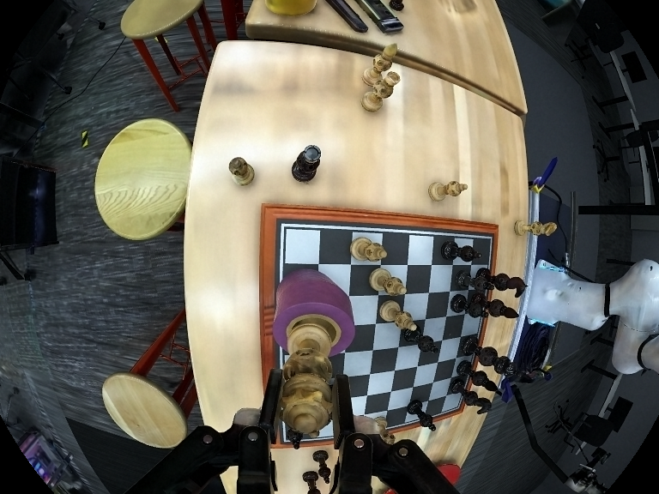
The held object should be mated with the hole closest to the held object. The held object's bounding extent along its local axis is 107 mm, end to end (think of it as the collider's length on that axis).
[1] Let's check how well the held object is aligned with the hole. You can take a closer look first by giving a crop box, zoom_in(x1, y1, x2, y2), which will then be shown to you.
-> zoom_in(150, 224, 420, 494)
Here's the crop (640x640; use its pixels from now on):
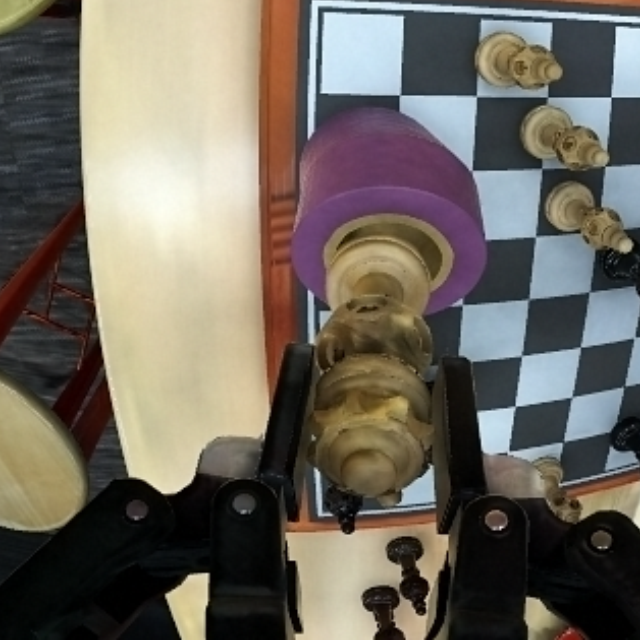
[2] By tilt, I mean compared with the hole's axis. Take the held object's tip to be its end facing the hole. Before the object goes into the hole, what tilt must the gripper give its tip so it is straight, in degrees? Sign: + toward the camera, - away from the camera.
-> +27.7°
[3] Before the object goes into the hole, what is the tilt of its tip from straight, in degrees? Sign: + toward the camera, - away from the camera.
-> -27.7°
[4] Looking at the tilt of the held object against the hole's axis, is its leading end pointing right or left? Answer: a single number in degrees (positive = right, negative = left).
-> -1.3
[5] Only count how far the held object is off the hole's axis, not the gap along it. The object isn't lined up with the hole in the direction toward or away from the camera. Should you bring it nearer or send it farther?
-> Farther
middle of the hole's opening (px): [388, 261]
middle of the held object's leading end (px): [378, 281]
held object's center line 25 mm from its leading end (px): [378, 310]
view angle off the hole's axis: 46.8 degrees
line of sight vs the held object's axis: 21.1 degrees
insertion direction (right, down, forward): [-0.03, -0.46, 0.89]
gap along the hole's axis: 19 mm
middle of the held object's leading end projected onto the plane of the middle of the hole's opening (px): [379, 244]
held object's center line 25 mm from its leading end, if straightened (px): [376, 338]
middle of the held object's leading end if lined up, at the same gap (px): [388, 298]
